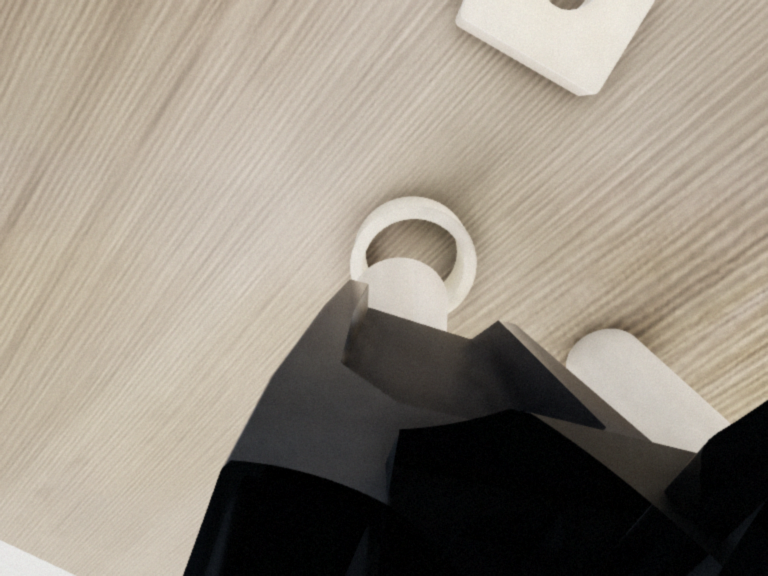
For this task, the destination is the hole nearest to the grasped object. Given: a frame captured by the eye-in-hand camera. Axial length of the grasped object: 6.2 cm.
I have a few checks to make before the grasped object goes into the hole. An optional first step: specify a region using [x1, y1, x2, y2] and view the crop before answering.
[270, 160, 510, 400]
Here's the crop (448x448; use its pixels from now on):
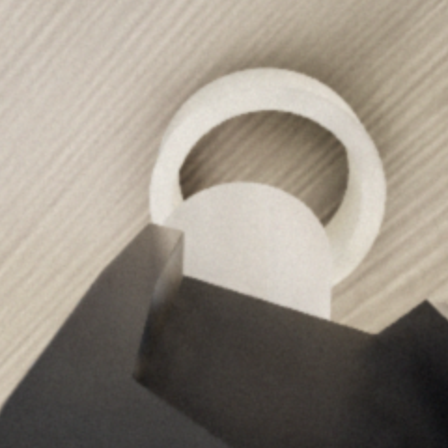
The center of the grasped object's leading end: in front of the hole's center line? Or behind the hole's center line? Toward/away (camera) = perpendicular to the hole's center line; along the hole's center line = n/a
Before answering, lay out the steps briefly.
Leading end at (241, 266), hole at (267, 203)
Gap along the axis ≈ 30.4 mm
Pushed straight in, it lands at (238, 190)
Its miss has a component of 16.5 px toward the viewer
Scale that way ≈ 5.43 px/mm
Offset = 16.5 / 5.43 = 3.0 mm
Final answer: In front
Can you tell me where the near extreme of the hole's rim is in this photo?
(259, 110)
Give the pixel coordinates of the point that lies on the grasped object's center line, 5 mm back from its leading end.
(242, 283)
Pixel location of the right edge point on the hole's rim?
(363, 194)
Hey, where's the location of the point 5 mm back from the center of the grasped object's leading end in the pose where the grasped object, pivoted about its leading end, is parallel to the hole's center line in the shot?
(241, 283)
